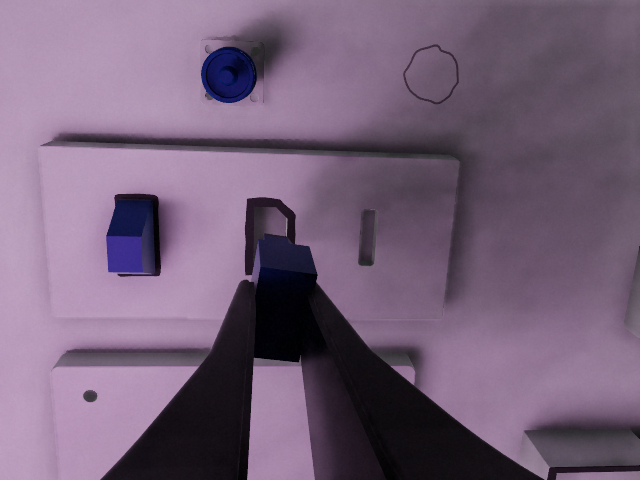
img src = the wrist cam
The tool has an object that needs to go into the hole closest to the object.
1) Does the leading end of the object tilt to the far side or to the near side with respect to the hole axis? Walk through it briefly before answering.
If it were straight, the object would be seen about 19° from end-on
It's seen about 23° from end-on
Its tail end leans 23 - 19 = 4° to the far side, so its leading end points to the near side
So: Near side
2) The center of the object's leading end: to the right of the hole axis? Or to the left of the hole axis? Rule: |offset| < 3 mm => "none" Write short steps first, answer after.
Leading end at (274, 266), hole at (270, 237)
Gap along the axis ≈ 24.7 mm
Pushed straight in, it lands at (272, 238)
Its miss has a component of 1.8 px right
Scale that way ≈ 3.49 px/mm
Offset = 1.8 / 3.49 = 0.5 mm
So: none
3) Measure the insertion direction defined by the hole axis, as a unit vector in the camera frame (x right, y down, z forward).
[-0.09, -0.29, 0.95]
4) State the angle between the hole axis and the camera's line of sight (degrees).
17°
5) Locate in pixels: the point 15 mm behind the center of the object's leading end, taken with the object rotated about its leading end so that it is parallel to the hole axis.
(275, 288)
